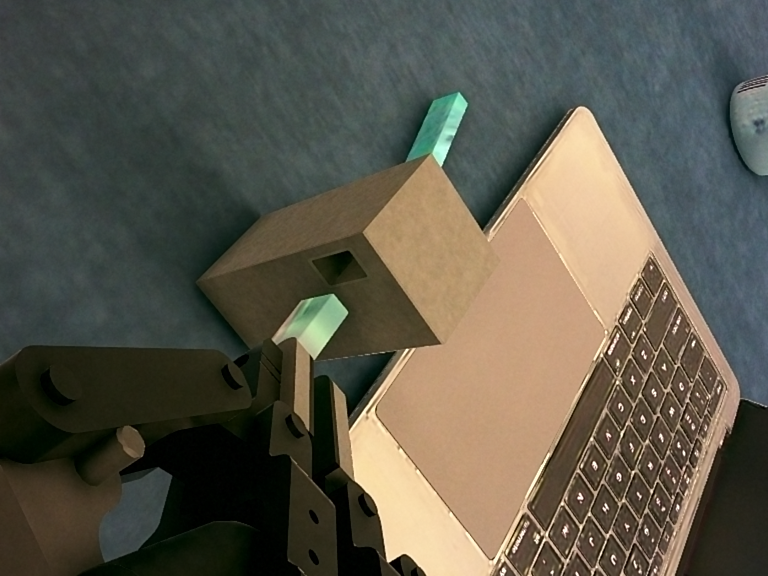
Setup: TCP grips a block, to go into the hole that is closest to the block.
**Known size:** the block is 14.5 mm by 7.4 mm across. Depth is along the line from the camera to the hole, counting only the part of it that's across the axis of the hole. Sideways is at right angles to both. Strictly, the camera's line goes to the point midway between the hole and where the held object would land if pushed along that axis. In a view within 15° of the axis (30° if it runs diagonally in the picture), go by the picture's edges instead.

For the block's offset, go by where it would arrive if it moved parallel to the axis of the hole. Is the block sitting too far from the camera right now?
Yes
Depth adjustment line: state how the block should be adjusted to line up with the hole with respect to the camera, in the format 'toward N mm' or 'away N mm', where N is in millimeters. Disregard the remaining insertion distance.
toward 10 mm
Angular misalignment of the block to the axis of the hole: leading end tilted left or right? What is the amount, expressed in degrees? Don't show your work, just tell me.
Left, 2 degrees
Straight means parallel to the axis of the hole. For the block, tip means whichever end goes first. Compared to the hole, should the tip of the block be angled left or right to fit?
Right.
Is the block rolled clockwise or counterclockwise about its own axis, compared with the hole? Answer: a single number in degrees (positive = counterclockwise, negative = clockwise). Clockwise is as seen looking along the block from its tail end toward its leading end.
0
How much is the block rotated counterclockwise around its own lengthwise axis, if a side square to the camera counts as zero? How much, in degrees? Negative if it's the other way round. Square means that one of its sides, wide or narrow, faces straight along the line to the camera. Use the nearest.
-25
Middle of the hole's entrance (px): [339, 268]
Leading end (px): [325, 305]
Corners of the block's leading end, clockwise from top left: [301, 299], [333, 292], [349, 312], [317, 318]
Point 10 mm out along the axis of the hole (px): [318, 292]
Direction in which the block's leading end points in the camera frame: [0.48, -0.67, 0.56]
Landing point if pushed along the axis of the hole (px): [335, 292]
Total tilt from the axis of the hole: 3 degrees
